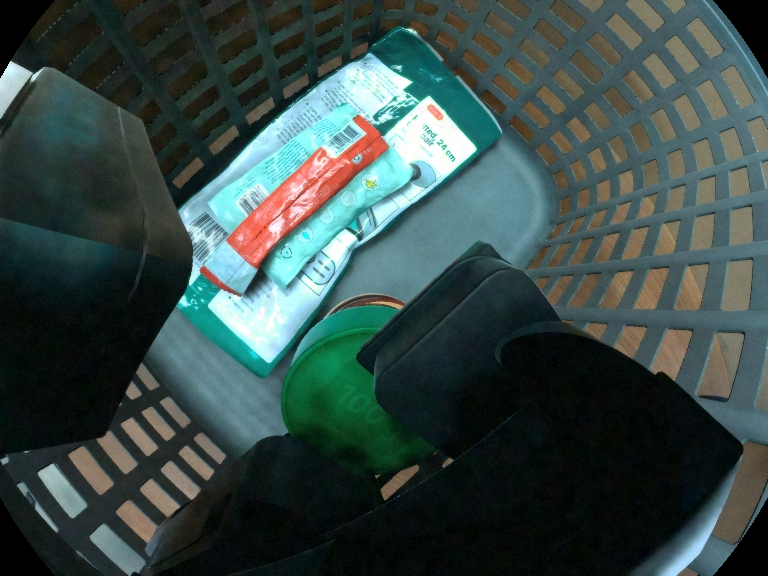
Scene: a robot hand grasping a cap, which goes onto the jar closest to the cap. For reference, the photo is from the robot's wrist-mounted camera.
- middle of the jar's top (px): [381, 361]
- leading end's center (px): [370, 381]
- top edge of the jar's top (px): [381, 297]
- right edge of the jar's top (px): [442, 359]
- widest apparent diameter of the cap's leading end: 155 px
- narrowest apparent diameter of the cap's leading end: 134 px
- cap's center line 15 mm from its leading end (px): [371, 400]
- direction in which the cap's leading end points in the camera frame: [-0.08, -0.20, 0.98]
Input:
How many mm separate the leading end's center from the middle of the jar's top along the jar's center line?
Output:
Hard to tell when looking along the axis: probably 6 to 21 mm. A look from the side would settle it.
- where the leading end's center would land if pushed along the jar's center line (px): [367, 375]
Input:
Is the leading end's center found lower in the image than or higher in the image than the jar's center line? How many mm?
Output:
lower, 6.6 mm
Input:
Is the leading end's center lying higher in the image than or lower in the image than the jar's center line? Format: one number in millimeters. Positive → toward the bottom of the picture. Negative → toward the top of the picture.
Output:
6.6
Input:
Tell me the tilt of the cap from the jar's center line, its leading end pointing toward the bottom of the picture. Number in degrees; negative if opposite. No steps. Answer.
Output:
-16
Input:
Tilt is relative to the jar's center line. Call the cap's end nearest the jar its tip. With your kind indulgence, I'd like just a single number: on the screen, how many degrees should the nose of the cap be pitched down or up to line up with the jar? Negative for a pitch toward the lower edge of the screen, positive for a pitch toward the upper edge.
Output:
-16°
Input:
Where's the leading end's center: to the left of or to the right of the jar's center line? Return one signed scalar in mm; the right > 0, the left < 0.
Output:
-6.5
